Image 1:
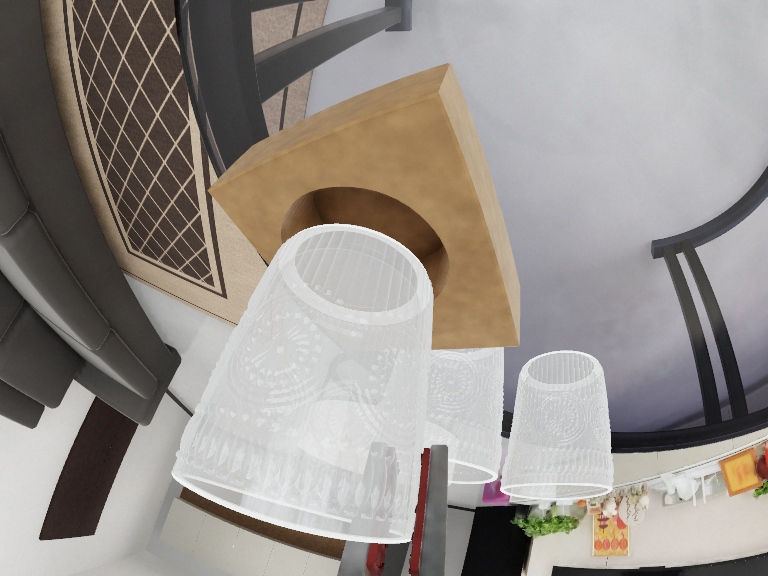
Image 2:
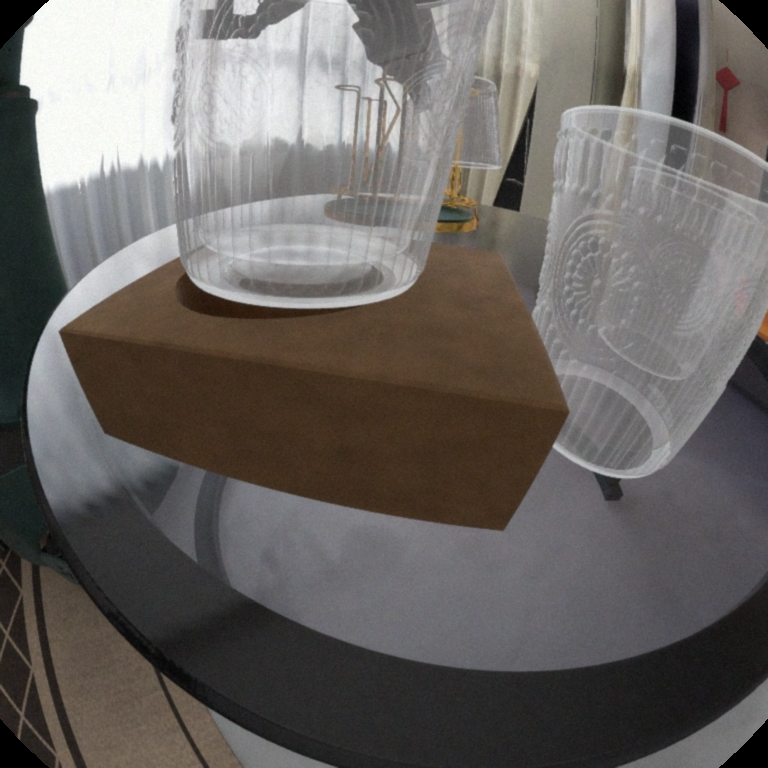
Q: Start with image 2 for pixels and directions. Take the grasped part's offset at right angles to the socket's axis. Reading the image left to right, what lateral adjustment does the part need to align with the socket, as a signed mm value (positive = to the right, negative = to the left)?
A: -3.6 mm
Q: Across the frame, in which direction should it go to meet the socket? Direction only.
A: left
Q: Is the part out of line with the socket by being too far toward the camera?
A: Yes
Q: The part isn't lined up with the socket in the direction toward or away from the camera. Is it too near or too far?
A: Too near
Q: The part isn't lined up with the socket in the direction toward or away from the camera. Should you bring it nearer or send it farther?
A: Farther
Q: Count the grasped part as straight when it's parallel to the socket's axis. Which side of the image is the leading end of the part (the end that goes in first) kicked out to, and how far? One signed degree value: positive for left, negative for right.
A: 5°
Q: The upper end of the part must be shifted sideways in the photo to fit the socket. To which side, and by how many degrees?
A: Left, 5°
